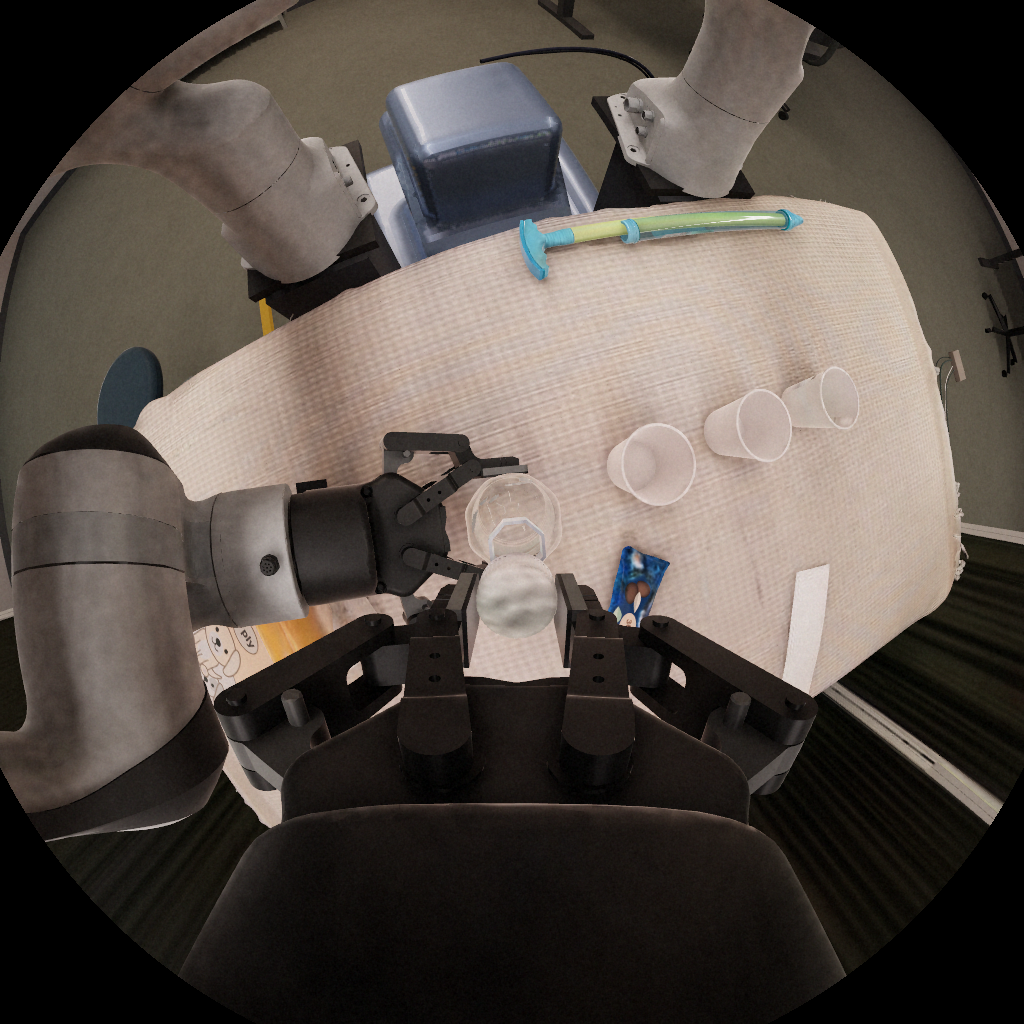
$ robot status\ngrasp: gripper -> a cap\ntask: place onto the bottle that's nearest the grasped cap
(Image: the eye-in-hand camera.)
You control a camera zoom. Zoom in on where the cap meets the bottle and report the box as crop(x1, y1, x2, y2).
crop(400, 510, 610, 720)
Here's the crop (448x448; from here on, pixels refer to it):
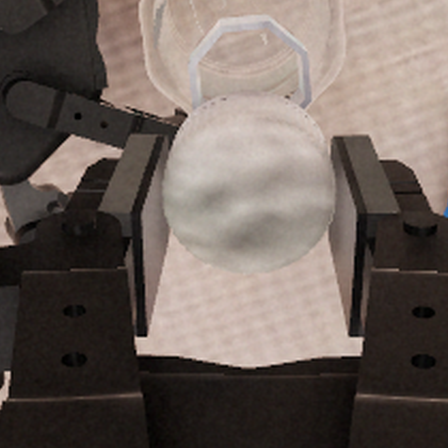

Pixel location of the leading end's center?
[249, 166]

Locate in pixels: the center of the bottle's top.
[250, 82]

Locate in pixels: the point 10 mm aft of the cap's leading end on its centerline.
[249, 186]

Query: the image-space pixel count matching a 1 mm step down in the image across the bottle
4.8

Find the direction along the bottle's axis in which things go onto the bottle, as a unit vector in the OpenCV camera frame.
[-0.01, -0.09, 1.00]

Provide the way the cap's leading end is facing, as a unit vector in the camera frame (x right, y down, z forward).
[0.02, -0.18, 0.98]

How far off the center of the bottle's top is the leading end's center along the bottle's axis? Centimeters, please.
Hard to tell from nearly end-on: about 0 to 1.5 cm. A side view would help.

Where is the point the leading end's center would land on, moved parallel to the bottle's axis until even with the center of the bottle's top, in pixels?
[248, 154]

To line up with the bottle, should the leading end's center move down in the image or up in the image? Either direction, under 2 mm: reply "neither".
up

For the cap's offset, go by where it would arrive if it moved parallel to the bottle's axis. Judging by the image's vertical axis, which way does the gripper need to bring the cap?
Up

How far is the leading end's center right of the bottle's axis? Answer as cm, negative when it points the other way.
0.0

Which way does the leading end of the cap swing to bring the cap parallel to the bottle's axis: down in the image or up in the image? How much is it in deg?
5° down

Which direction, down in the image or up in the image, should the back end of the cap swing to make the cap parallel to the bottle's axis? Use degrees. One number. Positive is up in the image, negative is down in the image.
+5
